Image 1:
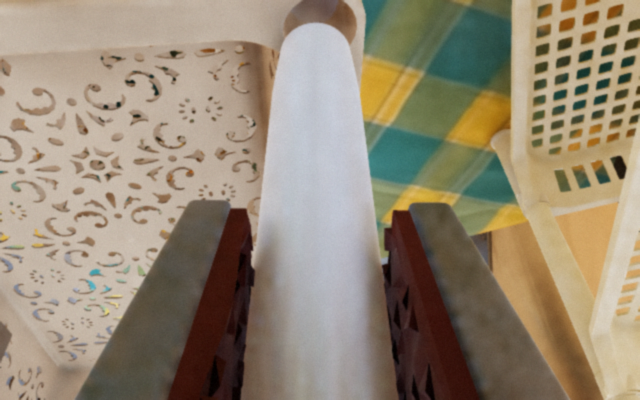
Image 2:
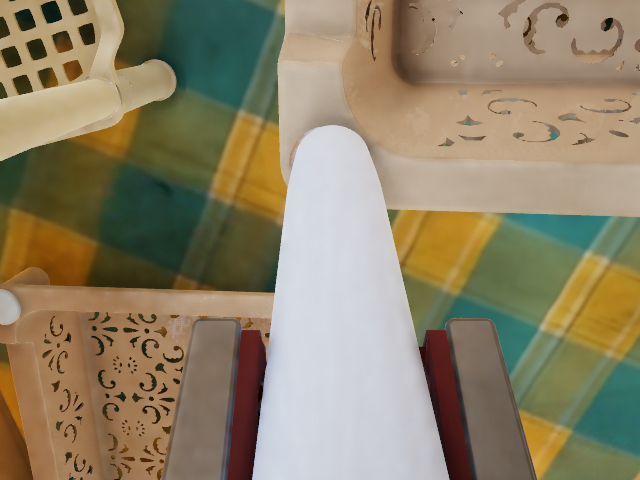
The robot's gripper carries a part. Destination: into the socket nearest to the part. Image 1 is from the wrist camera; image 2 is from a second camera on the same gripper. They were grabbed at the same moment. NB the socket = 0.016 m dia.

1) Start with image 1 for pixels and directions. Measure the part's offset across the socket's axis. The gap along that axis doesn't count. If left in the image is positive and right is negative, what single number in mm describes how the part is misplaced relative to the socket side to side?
+2.1 mm

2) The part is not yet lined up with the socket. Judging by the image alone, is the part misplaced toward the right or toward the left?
Toward the left

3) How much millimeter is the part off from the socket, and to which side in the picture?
2.1 mm to the left

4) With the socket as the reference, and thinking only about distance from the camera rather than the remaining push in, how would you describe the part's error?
Further from the camera than the target

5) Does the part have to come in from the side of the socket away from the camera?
Yes

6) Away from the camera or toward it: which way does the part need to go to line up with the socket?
toward

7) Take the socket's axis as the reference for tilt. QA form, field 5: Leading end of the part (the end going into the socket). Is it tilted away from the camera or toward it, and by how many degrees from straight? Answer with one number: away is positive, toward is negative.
9°

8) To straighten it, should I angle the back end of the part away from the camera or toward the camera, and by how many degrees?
Away from the camera, 9 degrees

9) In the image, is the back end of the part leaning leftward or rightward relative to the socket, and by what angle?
Leftward, 5°

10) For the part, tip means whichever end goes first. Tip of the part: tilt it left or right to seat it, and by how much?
Left by 5°
